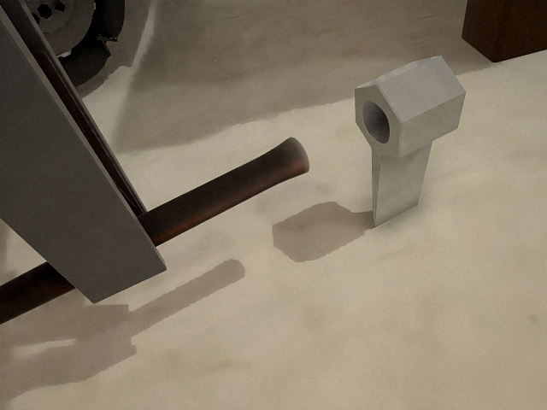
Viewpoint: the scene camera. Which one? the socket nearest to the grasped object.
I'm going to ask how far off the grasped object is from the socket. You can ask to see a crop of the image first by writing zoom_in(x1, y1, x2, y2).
zoom_in(130, 0, 470, 340)
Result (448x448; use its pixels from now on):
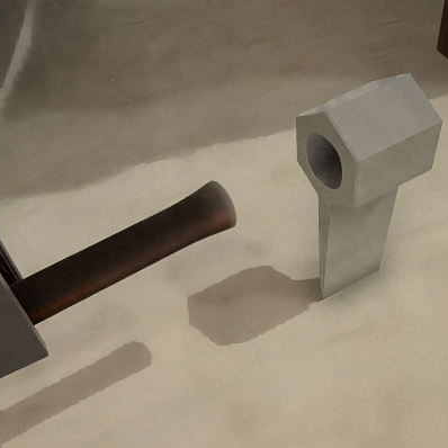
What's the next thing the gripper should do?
Move the grasped object 1 mm down in the image and 1 mm towards the camera. Then slide it straight in.
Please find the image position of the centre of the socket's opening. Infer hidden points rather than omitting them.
(323, 161)
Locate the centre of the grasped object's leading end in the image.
(227, 201)
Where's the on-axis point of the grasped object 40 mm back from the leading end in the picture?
(68, 281)
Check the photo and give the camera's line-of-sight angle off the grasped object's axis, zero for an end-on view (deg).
73°
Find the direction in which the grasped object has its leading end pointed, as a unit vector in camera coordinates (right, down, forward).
[0.88, -0.46, 0.16]
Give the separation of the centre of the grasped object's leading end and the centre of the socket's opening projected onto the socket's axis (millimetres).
25 mm
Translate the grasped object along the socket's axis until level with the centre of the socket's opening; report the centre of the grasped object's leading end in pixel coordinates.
(319, 157)
